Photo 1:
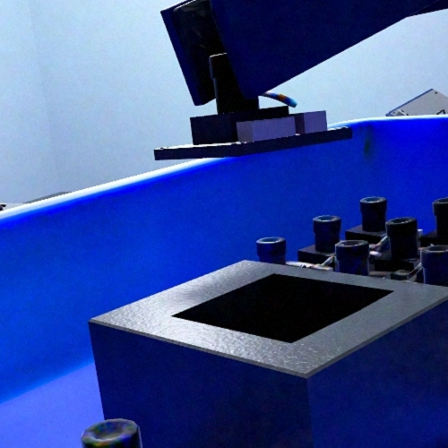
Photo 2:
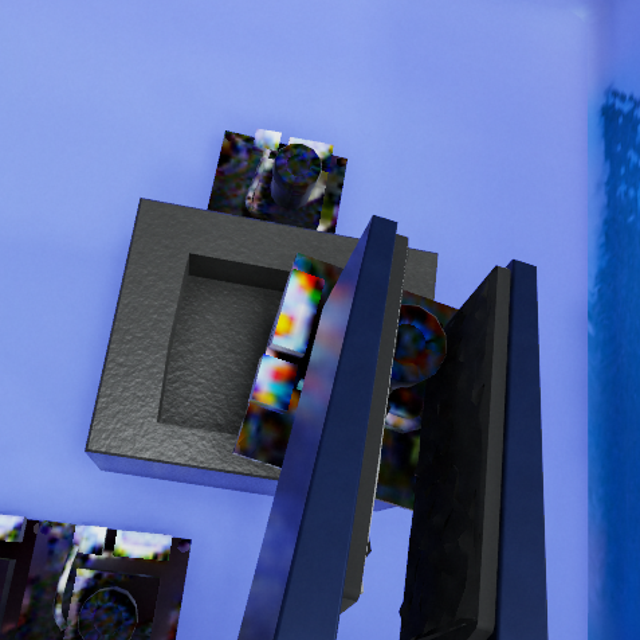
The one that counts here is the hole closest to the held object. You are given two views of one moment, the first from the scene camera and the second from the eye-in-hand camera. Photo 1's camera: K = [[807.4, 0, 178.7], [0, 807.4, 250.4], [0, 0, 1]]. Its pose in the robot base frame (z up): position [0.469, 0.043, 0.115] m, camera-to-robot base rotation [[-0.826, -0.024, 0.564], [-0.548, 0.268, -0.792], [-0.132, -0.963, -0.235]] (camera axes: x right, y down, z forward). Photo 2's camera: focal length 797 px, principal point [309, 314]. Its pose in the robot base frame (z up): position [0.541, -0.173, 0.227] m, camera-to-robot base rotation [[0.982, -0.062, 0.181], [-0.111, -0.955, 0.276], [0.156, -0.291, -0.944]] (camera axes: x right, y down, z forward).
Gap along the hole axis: 37 mm
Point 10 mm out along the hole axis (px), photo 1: [278, 265]
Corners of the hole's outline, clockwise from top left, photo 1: [169, 316], [273, 273], [397, 291], [293, 344]
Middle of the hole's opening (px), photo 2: [259, 349]
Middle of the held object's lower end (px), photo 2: [362, 384]

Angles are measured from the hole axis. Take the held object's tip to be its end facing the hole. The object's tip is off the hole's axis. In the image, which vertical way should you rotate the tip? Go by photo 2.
Down

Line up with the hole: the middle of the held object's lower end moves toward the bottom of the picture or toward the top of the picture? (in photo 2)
Up

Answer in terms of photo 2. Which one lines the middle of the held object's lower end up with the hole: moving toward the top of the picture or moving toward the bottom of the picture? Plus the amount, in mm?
16 mm up

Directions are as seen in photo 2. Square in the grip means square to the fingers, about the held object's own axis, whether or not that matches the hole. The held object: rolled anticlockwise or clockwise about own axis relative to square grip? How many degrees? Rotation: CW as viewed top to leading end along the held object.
2.6 degrees clockwise
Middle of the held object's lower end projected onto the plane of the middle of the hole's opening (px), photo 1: [265, 281]

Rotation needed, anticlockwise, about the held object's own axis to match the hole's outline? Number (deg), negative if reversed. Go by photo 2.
8.5

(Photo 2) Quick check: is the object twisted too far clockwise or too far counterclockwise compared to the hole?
clockwise
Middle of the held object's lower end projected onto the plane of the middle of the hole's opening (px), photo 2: [327, 419]
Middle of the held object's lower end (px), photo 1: [251, 149]
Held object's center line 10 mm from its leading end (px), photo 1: [247, 112]
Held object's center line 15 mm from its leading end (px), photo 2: [386, 371]

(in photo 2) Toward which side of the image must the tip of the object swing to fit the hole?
Right

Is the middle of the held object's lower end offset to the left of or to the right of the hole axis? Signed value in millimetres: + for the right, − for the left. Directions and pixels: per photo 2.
16
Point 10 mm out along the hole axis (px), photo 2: [263, 337]
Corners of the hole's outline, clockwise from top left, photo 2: [186, 252], [356, 283], [336, 450], [153, 422]
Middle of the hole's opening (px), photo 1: [282, 303]

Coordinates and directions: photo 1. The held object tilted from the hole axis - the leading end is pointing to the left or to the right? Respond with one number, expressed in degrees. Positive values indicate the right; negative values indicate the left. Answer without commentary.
-0.3

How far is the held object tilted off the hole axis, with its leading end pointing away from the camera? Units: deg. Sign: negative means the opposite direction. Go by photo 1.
-4.3

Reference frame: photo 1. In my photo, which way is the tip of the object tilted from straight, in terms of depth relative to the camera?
Toward the camera
